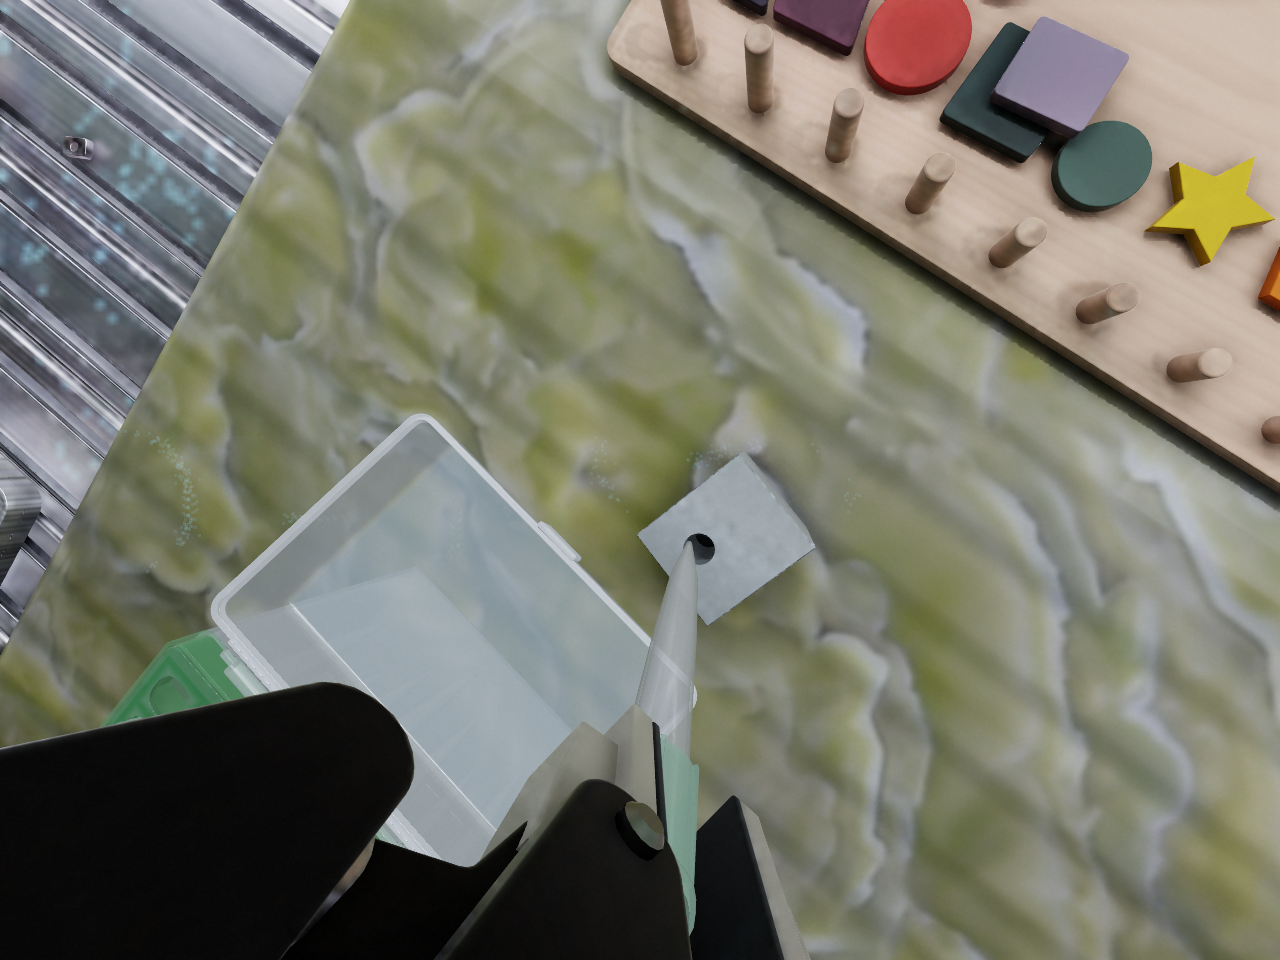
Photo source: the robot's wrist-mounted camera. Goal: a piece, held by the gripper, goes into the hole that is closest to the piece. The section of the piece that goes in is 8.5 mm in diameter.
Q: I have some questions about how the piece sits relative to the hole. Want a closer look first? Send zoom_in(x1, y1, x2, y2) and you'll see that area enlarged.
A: zoom_in(650, 470, 750, 570)
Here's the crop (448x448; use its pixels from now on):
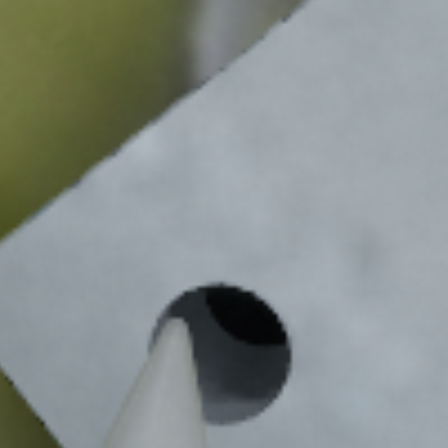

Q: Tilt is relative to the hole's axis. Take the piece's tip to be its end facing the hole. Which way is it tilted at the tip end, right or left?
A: left

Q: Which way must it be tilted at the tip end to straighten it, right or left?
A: right

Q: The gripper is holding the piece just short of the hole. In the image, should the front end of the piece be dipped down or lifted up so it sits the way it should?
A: down

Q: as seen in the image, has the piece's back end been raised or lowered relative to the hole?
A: it's been lowered.

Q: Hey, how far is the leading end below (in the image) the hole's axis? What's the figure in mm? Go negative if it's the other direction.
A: -2.8
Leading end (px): [175, 330]
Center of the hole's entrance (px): [219, 354]
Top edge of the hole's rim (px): [220, 283]
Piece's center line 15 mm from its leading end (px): [166, 388]
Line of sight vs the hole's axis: 12°
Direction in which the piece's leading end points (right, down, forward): [0.12, -0.19, 0.97]
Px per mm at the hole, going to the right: 12.2

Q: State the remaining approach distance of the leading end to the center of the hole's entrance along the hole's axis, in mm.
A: Unclear from nearly end-on: roughly 1 to 25 mm. A side view would help.
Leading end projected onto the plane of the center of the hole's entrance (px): [184, 319]
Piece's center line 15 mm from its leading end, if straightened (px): [150, 362]
